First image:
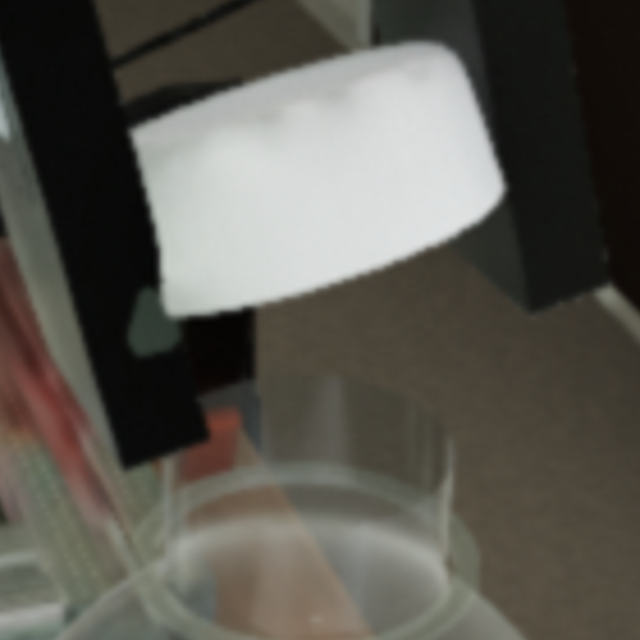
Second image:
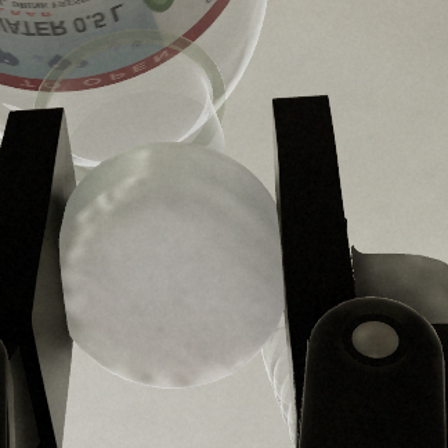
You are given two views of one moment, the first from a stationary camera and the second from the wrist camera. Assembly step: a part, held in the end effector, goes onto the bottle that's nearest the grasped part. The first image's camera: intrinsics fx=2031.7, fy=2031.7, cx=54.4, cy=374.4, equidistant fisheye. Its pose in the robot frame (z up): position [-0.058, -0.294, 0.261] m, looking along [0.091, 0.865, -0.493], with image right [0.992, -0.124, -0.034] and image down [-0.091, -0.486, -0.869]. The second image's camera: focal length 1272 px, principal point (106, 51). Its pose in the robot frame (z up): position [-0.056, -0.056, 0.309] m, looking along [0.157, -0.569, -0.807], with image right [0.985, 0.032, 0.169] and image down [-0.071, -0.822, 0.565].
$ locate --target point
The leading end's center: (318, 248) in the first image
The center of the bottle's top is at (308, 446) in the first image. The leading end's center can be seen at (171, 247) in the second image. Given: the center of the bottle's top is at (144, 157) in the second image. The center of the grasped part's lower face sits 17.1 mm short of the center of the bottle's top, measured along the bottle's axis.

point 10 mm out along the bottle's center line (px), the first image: (312, 331)
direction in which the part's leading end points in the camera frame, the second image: [0.08, -0.28, 0.96]
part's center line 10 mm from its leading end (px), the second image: (168, 283)
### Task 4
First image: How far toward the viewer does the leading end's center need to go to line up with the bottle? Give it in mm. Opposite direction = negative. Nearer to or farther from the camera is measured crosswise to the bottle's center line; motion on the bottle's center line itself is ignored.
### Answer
-0.4
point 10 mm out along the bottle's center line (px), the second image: (159, 206)
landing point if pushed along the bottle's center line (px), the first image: (312, 449)
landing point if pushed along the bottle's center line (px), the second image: (145, 160)
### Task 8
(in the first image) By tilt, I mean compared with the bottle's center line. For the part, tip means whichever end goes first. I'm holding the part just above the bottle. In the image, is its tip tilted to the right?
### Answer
Yes
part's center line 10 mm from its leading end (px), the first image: (276, 117)
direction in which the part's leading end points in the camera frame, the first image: [0.32, 0.93, 0.20]
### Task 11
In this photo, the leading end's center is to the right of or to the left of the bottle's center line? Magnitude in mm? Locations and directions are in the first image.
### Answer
right, 0.3 mm
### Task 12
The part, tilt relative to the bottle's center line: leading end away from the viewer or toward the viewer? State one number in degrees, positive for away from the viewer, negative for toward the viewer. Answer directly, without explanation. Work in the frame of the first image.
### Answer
-14.9
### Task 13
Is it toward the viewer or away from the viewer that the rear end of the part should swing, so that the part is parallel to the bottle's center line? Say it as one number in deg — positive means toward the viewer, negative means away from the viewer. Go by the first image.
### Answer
14.9
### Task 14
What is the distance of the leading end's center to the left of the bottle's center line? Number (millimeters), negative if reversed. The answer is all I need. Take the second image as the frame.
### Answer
0.0
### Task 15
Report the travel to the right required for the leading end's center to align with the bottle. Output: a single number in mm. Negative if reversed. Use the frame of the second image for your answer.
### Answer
0.0
